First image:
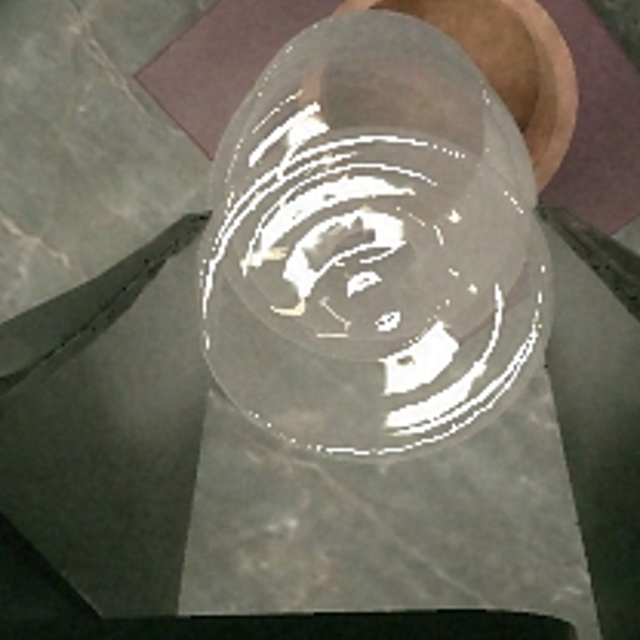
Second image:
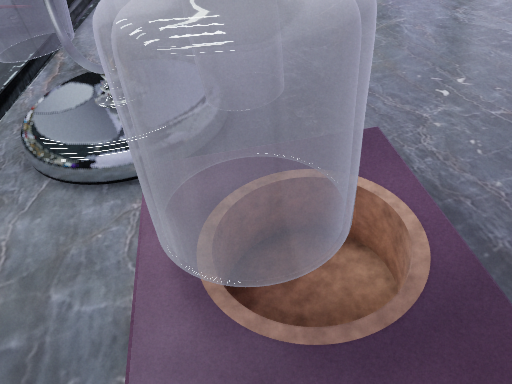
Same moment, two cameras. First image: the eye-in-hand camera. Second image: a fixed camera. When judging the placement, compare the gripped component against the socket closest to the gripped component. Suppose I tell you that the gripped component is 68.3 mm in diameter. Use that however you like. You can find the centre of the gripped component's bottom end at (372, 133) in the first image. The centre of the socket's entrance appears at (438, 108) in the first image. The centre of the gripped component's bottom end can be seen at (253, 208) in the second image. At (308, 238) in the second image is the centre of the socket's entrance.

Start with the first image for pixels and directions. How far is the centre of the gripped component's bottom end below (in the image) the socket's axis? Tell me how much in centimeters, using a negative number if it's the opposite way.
0.46

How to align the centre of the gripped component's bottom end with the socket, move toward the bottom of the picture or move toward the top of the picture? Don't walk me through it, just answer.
Up
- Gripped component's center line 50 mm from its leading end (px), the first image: (372, 186)
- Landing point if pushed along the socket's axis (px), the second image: (256, 230)
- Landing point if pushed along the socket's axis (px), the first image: (372, 123)
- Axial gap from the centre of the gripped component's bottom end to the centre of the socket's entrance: 1.07 cm

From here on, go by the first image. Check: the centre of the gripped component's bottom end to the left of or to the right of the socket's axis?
Left

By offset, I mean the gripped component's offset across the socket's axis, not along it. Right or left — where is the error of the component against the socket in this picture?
Left

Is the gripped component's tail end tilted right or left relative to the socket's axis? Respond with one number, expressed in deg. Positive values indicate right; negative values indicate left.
1

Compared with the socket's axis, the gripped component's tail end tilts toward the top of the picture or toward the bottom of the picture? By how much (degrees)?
Up, 1°
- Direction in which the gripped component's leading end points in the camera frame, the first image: [-0.02, -0.31, 0.95]
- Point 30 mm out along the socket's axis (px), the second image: (308, 171)
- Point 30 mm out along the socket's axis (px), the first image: (445, 135)

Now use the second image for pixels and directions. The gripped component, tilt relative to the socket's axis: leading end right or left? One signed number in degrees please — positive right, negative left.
-2

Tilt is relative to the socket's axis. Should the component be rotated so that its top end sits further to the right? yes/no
no
